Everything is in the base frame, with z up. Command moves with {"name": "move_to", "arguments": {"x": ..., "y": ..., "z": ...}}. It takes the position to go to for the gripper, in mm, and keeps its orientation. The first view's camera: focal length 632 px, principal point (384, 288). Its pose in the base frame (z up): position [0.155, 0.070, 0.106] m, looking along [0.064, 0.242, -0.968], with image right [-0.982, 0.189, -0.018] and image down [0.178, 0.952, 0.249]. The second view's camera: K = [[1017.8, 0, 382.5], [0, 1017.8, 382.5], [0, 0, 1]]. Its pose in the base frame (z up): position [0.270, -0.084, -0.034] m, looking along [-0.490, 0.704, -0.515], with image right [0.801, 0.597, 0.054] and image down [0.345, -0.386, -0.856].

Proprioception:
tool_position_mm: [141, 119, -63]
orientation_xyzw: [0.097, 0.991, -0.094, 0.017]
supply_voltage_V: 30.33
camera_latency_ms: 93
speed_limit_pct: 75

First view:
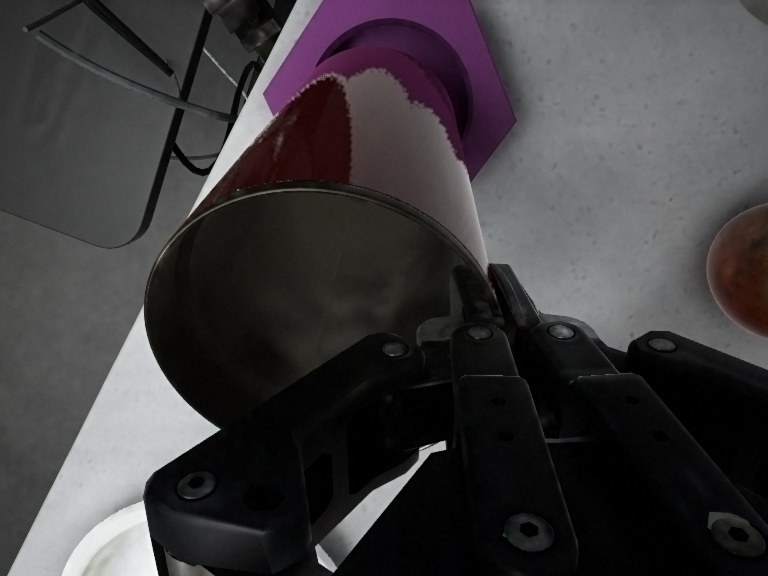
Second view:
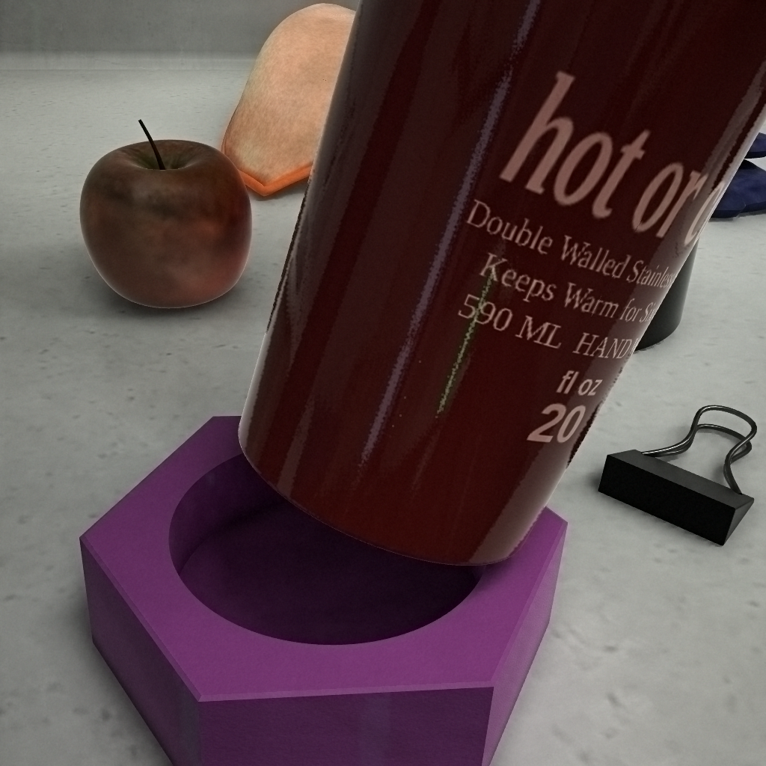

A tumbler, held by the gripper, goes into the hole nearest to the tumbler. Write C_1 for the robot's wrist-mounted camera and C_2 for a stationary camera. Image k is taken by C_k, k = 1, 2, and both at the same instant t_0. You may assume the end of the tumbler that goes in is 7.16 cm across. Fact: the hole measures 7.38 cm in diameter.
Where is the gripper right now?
[141, 119, -63]
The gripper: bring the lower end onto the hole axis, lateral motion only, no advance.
{"name": "move_to", "arguments": {"x": 133, "y": 111, "z": -63}}
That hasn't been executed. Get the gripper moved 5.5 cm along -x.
{"name": "move_to", "arguments": {"x": 86, "y": 119, "z": -63}}
